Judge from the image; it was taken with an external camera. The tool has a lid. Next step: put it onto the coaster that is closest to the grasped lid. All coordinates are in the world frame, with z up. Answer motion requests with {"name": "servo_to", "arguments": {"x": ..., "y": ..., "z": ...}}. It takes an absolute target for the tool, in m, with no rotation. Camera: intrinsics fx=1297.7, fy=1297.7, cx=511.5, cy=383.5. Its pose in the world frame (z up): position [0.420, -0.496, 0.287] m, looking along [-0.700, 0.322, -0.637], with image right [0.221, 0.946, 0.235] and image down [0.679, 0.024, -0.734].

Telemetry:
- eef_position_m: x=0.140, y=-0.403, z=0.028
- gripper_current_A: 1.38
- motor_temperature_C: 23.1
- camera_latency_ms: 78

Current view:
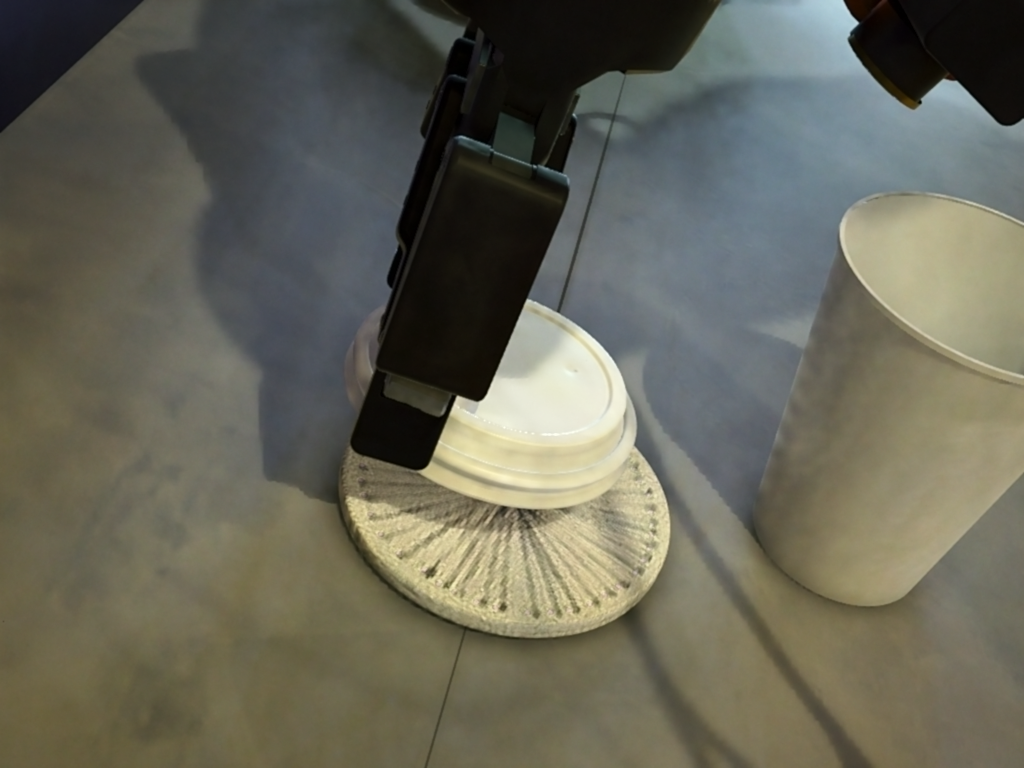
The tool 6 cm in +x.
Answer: {"name": "servo_to", "arguments": {"x": 0.200, "y": -0.403, "z": 0.028}}
